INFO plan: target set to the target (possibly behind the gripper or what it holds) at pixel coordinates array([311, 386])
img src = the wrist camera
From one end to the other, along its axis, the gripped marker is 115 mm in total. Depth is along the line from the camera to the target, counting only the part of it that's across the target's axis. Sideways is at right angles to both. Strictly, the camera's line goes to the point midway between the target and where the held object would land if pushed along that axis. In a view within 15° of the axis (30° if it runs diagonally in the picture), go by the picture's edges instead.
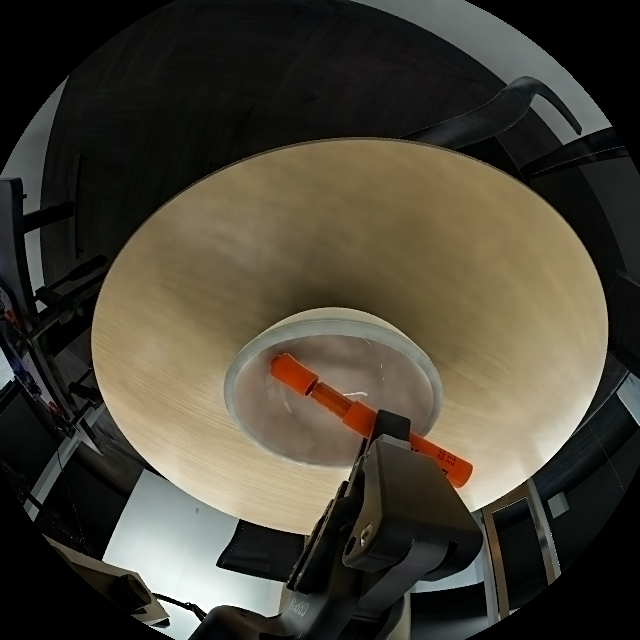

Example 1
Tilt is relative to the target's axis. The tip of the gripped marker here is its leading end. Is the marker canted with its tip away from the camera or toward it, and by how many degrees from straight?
Tip away from the camera, 7°
